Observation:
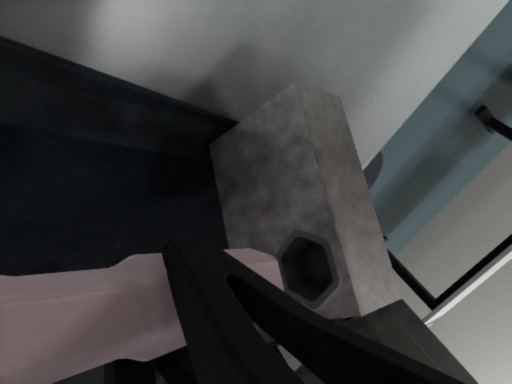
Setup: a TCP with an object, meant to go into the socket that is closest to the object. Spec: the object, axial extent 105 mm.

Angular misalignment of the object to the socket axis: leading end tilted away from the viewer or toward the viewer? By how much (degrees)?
Away, 18°
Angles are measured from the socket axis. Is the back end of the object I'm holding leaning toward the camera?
Yes.
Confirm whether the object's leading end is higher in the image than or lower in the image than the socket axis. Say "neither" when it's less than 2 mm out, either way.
neither
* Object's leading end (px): (256, 280)
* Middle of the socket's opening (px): (305, 268)
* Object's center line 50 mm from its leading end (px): (150, 303)
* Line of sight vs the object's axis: 29°
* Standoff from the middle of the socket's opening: 26.4 mm
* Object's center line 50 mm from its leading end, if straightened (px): (113, 311)
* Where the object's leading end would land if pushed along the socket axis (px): (304, 269)
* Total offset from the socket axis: 0.7 mm
